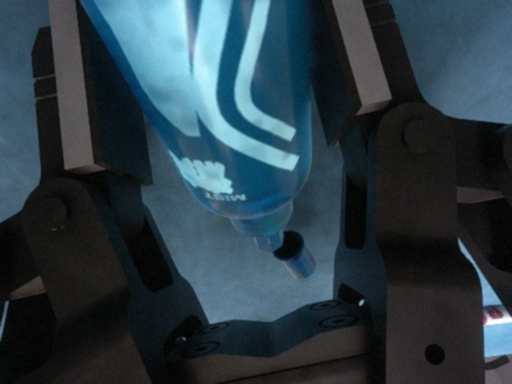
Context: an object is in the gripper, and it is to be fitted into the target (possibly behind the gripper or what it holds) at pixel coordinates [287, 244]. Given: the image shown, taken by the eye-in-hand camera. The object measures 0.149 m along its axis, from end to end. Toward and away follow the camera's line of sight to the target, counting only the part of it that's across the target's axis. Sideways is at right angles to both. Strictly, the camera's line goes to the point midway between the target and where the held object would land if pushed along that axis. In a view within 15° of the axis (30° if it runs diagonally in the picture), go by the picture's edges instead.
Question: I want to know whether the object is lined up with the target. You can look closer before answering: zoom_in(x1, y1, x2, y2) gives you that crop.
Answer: zoom_in(160, 150, 340, 330)
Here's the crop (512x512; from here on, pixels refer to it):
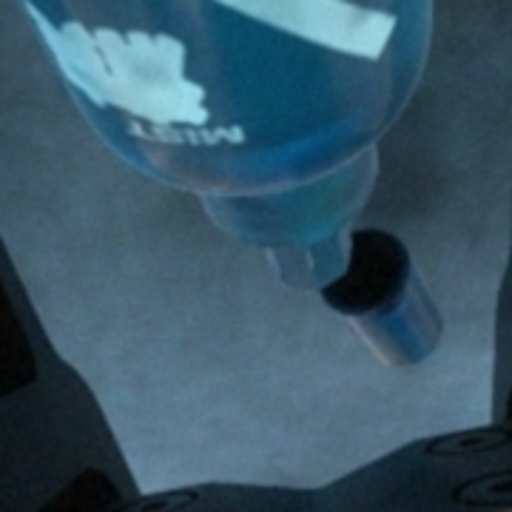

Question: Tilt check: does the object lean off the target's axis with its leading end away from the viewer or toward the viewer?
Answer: Away

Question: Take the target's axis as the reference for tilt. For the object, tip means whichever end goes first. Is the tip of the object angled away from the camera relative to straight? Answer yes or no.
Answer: yes

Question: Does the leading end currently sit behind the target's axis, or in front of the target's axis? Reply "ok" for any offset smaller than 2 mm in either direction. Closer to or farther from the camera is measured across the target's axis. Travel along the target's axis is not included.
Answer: In front

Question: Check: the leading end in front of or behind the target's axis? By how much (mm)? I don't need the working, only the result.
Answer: In front, 6.1 mm

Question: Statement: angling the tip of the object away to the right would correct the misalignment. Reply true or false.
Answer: true

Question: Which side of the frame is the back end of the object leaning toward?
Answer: Right

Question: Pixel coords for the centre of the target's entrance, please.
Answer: (361, 268)

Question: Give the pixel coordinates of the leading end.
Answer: (310, 253)

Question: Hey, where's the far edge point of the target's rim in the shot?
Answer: (341, 241)

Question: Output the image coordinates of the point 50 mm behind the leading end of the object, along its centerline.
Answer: (251, 46)

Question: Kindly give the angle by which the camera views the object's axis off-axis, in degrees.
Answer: 29°

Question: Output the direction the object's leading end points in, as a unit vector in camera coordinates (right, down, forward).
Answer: [0.17, 0.60, 0.78]

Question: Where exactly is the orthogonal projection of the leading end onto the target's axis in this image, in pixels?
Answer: (320, 209)

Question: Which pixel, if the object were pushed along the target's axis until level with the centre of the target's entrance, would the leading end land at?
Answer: (354, 309)
